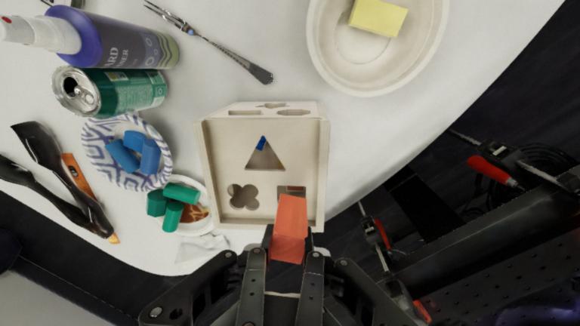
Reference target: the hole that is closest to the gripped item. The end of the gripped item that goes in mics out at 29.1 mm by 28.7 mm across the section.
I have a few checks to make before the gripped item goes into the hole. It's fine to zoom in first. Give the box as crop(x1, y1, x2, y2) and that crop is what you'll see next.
crop(210, 170, 340, 300)
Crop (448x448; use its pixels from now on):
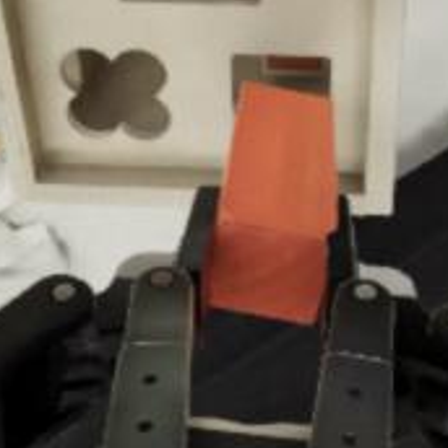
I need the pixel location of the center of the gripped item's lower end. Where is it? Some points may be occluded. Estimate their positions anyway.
[279, 125]
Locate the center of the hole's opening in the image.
[281, 98]
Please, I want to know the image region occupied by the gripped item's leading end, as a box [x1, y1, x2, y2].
[227, 79, 334, 169]
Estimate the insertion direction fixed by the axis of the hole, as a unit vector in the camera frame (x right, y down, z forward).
[0.08, -0.41, 0.91]
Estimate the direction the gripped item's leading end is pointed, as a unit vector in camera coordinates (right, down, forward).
[0.05, -0.41, 0.91]
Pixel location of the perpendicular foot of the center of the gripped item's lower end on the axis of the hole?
[275, 144]
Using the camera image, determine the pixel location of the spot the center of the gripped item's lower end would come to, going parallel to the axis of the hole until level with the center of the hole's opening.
[285, 80]
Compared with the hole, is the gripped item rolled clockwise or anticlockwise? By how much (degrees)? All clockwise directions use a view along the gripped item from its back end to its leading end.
clockwise, 12 degrees
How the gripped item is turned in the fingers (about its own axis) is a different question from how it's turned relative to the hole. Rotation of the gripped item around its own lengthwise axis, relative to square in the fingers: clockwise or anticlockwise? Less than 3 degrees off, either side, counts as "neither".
clockwise
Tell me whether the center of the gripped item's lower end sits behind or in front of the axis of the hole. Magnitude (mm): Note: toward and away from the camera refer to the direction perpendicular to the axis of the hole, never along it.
in front, 8 mm
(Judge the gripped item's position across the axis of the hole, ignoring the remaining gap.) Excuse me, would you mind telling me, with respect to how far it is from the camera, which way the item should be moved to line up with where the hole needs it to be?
Farther from the camera
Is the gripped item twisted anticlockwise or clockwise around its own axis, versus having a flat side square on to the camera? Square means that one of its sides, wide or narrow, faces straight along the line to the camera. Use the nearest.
clockwise
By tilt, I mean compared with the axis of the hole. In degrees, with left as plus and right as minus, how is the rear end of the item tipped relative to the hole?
-2°
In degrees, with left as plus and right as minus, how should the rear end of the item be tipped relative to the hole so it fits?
+2°
